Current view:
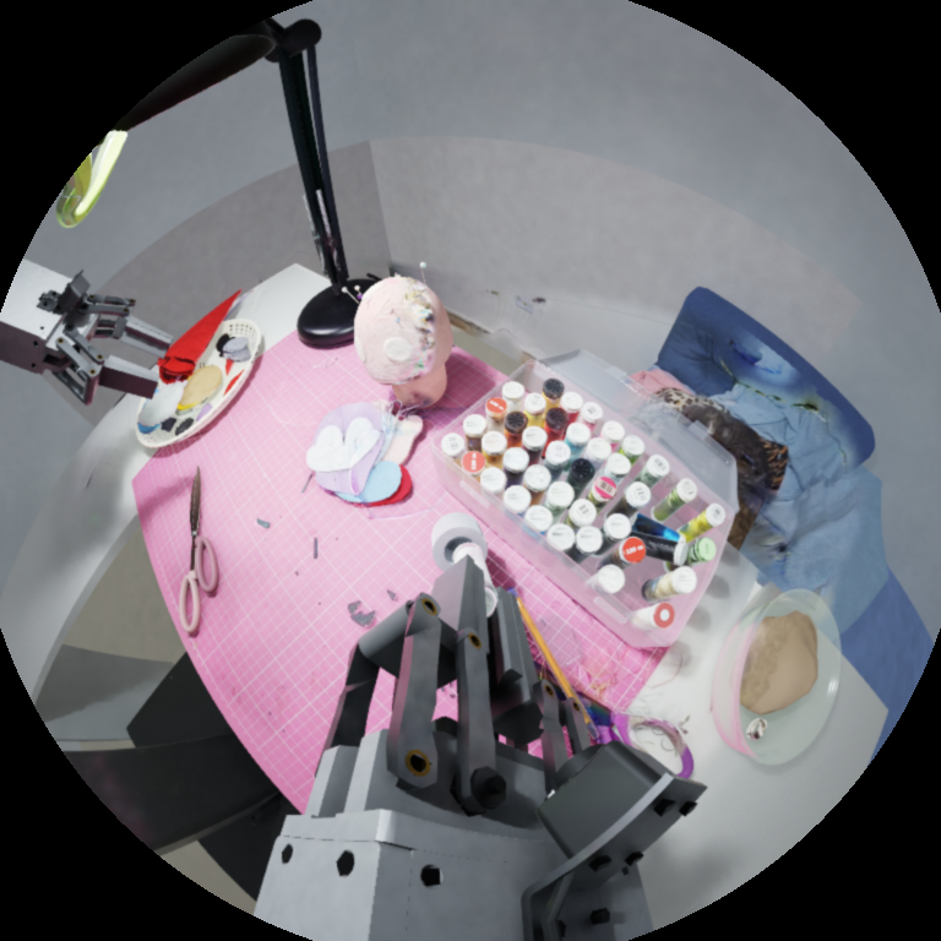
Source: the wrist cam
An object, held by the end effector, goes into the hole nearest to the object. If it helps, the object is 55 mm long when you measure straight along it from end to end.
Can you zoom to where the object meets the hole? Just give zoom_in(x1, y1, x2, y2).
zoom_in(390, 480, 520, 610)
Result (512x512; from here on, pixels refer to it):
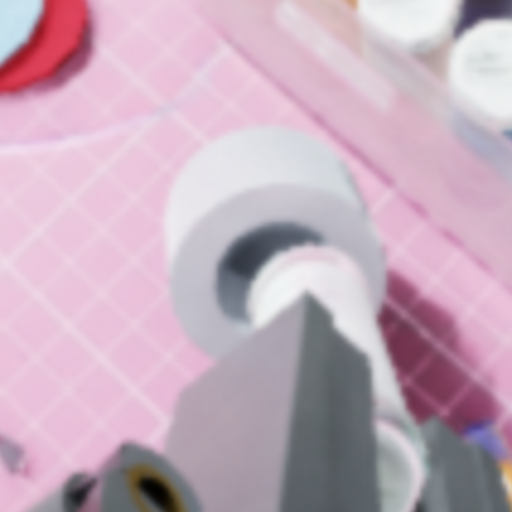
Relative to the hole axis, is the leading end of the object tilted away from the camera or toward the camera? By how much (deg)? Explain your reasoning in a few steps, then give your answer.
Leading end at (309, 302)
10 mm back along its center line: (316, 327)
If it were straight, that would be at (317, 331)
The difference has a component of 4.0 px toward the camera
At about 5.79 px/mm, that's 4.0 / 5.79 = 0.7 mm
Its rear end leans asin(0.7 / 10) = 4° that way, so its leading end points away from the camera
So: away, 4°
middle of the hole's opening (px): (279, 283)
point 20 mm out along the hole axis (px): (292, 340)
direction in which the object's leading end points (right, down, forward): [-0.11, -0.14, 0.98]
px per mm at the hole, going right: 6.1
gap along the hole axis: 8.3 mm
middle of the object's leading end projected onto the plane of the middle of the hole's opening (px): (303, 280)
